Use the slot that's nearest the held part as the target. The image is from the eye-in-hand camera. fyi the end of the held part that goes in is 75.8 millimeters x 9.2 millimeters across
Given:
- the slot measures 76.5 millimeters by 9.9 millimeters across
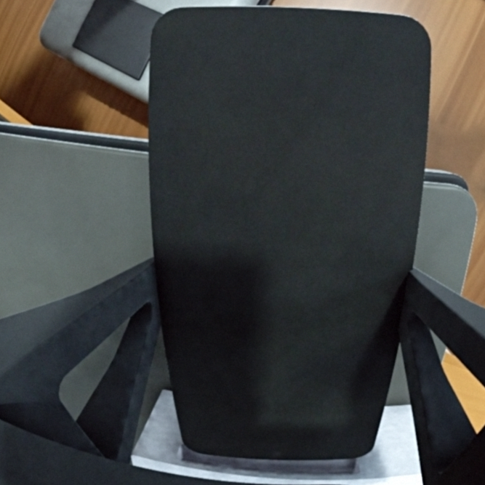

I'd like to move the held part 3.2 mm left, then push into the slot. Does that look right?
No. Swing the held part's back end 3.0 degrees right and 5.2 degrees to the far side, pivoting on its leading end. Then make that move, and guide it straight in.
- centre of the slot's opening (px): [268, 464]
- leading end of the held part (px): [277, 453]
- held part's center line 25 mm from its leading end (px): [278, 416]
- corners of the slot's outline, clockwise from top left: [180, 443], [357, 457], [360, 473], [175, 459]
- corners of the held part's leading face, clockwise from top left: [196, 438], [359, 443], [362, 459], [192, 454]
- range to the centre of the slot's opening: 17.7 cm
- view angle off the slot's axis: 39.2 degrees
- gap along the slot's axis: 8.0 mm
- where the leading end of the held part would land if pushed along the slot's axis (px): [276, 464]
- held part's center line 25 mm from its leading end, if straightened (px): [282, 412]
